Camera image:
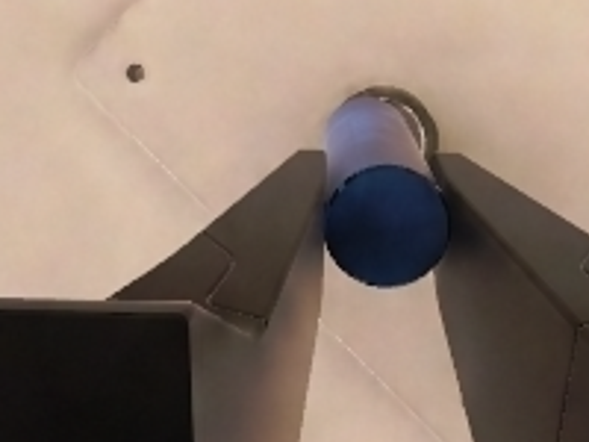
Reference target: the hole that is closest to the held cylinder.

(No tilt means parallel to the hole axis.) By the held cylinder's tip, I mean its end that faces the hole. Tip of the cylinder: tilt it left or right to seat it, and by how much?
Right by 2°
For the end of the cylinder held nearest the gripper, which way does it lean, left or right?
right
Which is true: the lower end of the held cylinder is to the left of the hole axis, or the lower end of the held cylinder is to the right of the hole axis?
Left
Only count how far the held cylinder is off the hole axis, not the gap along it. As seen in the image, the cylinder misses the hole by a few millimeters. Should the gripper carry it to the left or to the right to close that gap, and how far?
To the right, 3.0 mm
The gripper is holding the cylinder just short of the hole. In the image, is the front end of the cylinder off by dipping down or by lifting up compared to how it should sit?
up
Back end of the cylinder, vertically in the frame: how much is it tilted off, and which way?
12°, down
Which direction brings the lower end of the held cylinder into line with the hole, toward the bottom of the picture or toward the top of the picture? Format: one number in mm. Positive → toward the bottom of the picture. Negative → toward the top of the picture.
0.9
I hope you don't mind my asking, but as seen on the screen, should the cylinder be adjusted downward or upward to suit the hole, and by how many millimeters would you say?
Downward, 0.9 mm
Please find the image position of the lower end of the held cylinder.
(365, 138)
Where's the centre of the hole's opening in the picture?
(381, 142)
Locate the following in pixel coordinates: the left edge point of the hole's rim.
(336, 142)
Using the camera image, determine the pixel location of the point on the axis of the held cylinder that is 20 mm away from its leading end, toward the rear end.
(372, 166)
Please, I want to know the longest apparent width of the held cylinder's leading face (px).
85
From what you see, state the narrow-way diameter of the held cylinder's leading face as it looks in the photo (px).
83
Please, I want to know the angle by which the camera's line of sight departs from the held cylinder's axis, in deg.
13
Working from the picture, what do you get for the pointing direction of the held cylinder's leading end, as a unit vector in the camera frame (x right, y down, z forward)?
[0.00, -0.13, 0.99]
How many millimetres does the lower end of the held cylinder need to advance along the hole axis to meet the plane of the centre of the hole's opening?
Unclear when looking along the axis: roughly 0 to 14 mm. A side view would help.
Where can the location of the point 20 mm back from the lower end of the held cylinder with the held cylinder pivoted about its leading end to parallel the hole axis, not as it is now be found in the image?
(367, 141)
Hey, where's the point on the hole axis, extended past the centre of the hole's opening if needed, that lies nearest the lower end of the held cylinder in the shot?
(381, 143)
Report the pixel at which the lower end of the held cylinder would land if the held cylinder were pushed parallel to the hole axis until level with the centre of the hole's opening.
(365, 137)
